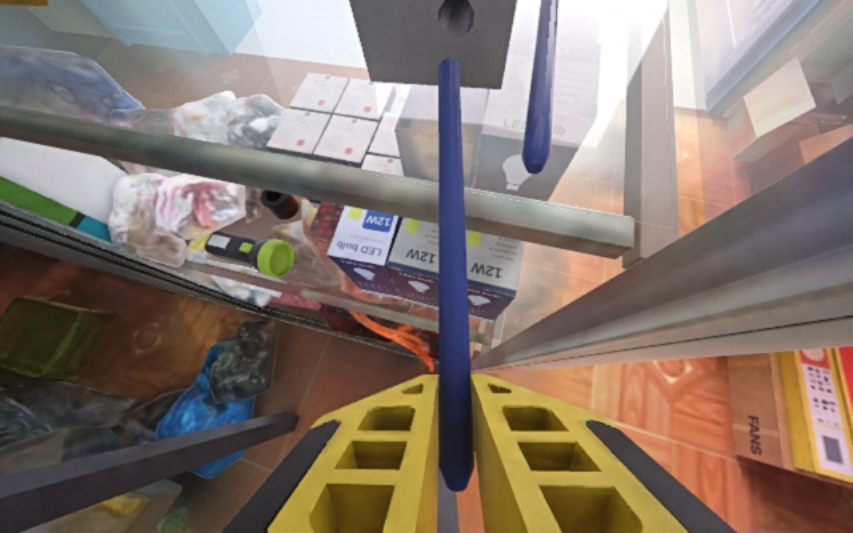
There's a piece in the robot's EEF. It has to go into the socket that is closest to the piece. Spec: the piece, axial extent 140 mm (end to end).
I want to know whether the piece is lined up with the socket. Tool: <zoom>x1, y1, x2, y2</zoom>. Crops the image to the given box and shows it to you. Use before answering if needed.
<zoom>360, 0, 540, 180</zoom>
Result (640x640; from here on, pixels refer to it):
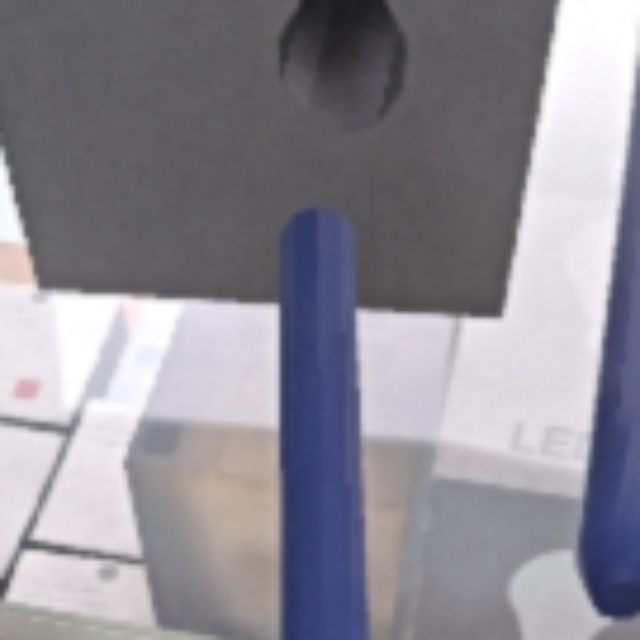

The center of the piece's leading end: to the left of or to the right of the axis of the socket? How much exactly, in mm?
1.7 mm right

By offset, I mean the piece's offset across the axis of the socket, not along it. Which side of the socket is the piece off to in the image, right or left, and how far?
Right, 1.7 mm

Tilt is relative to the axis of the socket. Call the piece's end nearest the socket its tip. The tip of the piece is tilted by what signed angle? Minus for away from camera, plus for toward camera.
+9°

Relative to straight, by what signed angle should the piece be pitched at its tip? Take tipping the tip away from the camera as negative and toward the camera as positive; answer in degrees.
-9°

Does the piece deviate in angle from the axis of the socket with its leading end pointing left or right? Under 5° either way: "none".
Left

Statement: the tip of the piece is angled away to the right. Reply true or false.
false

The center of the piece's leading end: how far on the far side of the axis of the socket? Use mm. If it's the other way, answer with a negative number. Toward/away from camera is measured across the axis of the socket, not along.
4.9

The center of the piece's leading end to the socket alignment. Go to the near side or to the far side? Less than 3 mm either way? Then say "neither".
Near side
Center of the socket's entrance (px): [341, 63]
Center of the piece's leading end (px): [316, 240]
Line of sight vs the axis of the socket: 29°
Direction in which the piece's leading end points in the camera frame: [0.00, -0.99, 0.17]

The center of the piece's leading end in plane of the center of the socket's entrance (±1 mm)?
No
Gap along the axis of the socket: 20.0 mm
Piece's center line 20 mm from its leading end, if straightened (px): [284, 379]
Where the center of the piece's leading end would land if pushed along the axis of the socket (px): [345, 118]
